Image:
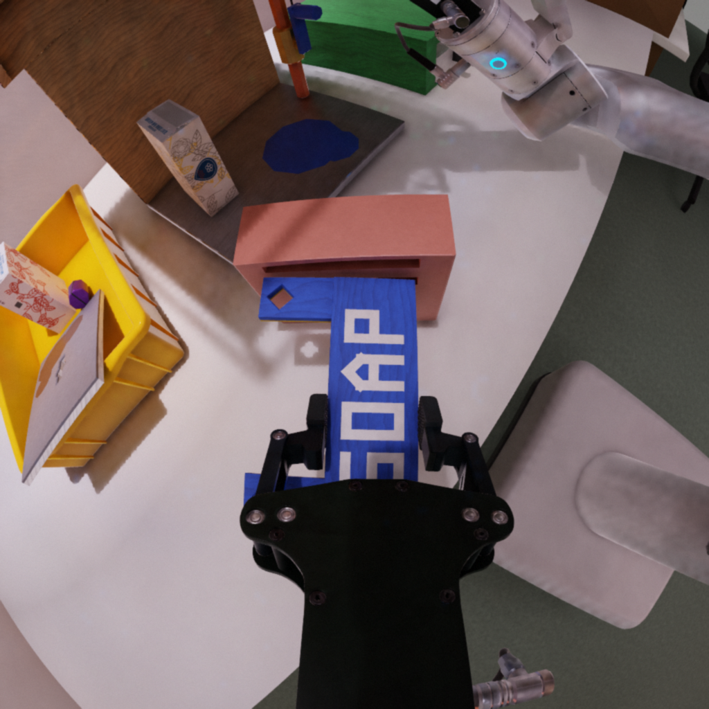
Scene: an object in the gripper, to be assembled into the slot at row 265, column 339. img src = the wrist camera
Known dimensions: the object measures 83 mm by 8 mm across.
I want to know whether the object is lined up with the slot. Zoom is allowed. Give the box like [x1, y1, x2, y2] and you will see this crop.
[140, 180, 490, 530]
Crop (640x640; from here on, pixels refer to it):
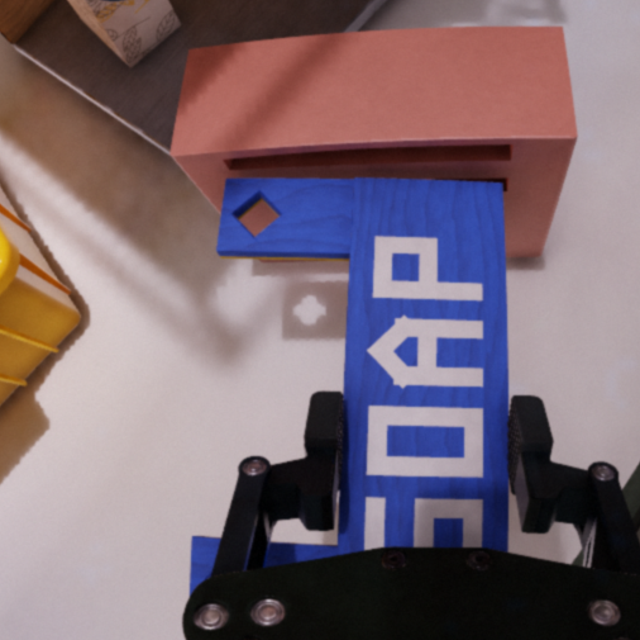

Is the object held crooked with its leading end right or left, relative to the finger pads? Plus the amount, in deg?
0°

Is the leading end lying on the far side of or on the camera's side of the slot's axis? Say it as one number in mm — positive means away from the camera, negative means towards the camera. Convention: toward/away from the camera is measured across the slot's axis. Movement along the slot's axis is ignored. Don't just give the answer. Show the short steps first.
Leading end at (363, 183), slot at (364, 156)
Gap along the axis ≈ 3.8 mm
Pushed straight in, it lands at (363, 172)
Its miss has a component of 15.6 px away from the camera
Scale that way ≈ 1.57 px/mm
Offset = 15.6 / 1.57 = 9.9 mm
Final answer: 9.9

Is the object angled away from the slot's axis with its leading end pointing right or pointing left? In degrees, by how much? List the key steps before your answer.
Leading end at (363, 183)
50 mm back along its center line: (355, 346)
If it were straight, that would be at (358, 347)
The difference has a component of 2.8 px left
At about 3.63 px/mm, that's 2.8 / 3.63 = 0.8 mm
Its tail end leans asin(0.8 / 50) = 1° that way, so its leading end points right
Final answer: Right, 1°

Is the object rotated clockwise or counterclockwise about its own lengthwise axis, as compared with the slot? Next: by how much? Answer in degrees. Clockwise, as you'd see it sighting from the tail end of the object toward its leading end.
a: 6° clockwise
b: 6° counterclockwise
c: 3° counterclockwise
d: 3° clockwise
a

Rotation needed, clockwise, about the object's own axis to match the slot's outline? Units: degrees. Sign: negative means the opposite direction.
-6

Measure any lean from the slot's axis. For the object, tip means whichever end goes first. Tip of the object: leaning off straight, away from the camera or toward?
Away

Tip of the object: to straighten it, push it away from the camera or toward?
Toward
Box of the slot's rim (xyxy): [222, 144, 513, 170]
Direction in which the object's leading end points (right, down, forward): [0.03, -0.96, 0.28]
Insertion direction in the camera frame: [0.01, -0.97, 0.25]
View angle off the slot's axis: 62°
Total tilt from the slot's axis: 2°
